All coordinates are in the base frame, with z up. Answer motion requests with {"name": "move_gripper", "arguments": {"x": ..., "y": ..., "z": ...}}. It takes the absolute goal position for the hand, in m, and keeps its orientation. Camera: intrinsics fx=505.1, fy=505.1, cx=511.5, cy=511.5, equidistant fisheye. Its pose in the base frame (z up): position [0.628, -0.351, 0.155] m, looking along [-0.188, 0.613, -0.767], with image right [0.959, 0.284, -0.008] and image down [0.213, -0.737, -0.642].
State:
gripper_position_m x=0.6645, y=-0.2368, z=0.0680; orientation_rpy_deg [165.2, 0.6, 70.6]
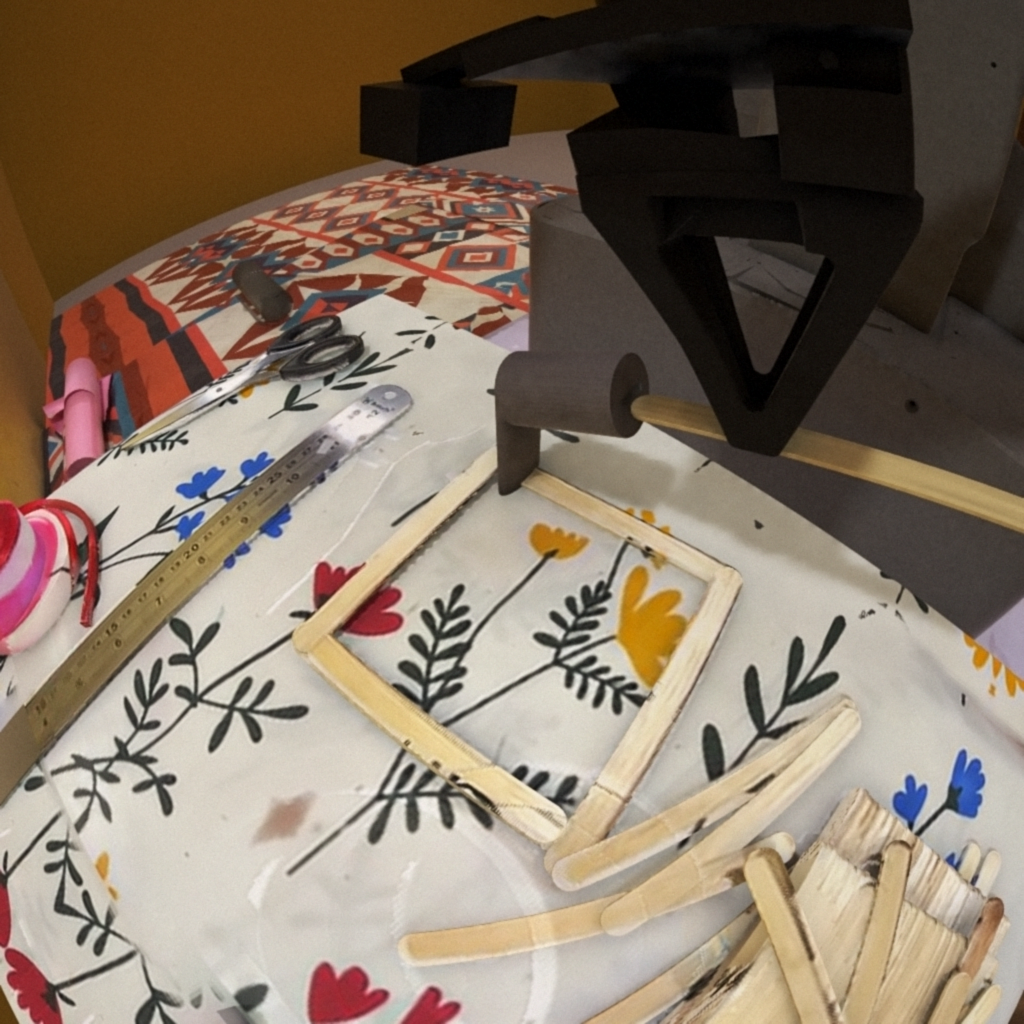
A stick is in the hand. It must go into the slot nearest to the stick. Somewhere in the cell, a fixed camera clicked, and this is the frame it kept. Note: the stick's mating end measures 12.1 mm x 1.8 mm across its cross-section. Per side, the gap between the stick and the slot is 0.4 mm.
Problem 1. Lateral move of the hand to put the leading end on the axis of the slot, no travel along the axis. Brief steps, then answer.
Now at x=0.6645, y=-0.2368, z=0.0680
Move by x=0.0003, y=0.0025, z=0.0015
x: 0.6645 + 0.0003 = 0.6648
y: -0.2368 + 0.0025 = -0.2343
z: 0.0680 + 0.0015 = 0.0695
Final answer: {"name": "move_gripper", "arguments": {"x": 0.6648, "y": -0.2343, "z": 0.0695}}
